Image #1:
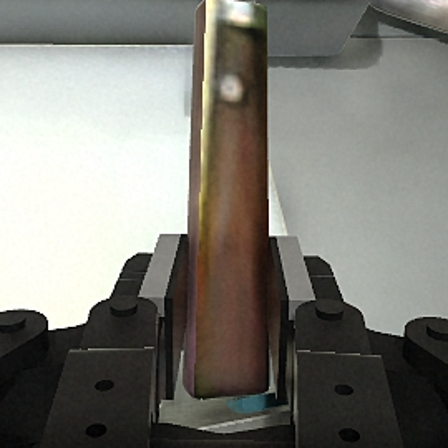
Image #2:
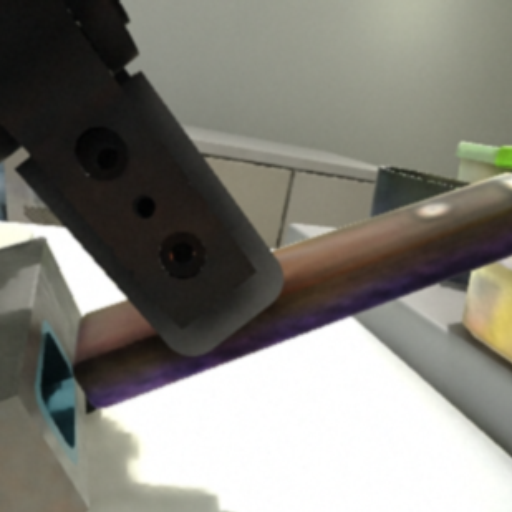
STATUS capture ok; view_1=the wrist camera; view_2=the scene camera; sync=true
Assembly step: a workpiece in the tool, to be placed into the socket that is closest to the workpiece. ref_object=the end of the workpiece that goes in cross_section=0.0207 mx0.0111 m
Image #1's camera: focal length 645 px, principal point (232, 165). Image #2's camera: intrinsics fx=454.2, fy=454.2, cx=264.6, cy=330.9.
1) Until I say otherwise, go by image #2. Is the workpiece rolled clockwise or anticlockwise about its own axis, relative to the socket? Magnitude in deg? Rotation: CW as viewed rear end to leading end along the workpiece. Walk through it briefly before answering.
Across its leading end, its midline runs from (70, 341) to (95, 381)
Matched to the socket, that would run from (70, 340) to (95, 382)
So it's rolled about 2° anticlockwise
=> anticlockwise, 2 degrees
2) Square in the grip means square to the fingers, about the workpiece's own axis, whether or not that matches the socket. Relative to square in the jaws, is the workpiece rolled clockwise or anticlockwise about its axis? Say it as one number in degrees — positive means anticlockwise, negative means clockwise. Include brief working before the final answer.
Across its leading end, its midline runs from (70, 341) to (95, 381)
Square in the fingers, that would run from (72, 337) to (94, 386)
So it's rolled about 20° anticlockwise
=> 20
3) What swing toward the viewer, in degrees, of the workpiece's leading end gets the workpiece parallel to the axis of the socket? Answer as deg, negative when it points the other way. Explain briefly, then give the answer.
Leading end at (83, 362)
50 mm back along its center line: (326, 276)
If it were straight, that would be at (319, 280)
The difference has a component of 9.8 px toward the viewer
At about 1.73 px/mm, that's 9.8 / 1.73 = 5.7 mm
Its rear end leans asin(5.7 / 50) = 7° that way, so its leading end points away from the viewer
=> 7
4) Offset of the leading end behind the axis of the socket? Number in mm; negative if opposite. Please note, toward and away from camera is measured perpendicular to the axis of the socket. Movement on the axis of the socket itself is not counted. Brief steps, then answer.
Image #2: leading end at (83, 362), socket at (59, 386)
Image #1: leading end at (226, 393), socket at (280, 398)
Let g be the gap along the axis, d the offset away from image #2's camera, and s the offset downward in image #2
s ≈ -2.6 mm
In image #2 it looks 5.3 mm out along the axis: 0.97 g + 0.23 d = 5.3
In image #1 it looks -13.3 mm across the axis (right is positive): -0.98 d + 0.17 s = -13.3
Solving: g = 2.4 mm, d = 13.1 mm
=> 13.1
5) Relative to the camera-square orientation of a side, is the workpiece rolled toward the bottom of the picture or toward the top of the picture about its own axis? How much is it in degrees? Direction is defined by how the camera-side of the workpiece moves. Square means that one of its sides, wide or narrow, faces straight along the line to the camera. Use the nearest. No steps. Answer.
down, 31 degrees
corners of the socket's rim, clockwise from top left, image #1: (232, 400), (310, 385), (330, 395), (247, 411)
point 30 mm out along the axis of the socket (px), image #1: (268, 275)
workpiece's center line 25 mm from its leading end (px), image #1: (227, 290)
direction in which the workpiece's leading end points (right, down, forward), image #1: [-0.01, 1.00, -0.07]
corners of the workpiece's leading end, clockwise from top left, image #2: (74, 314), (97, 353), (93, 415), (65, 373)
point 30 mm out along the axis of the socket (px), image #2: (233, 325)
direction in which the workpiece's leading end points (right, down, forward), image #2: [-0.94, 0.34, -0.09]
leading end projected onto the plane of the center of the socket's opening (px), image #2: (71, 366)
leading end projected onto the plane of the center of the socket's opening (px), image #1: (226, 403)
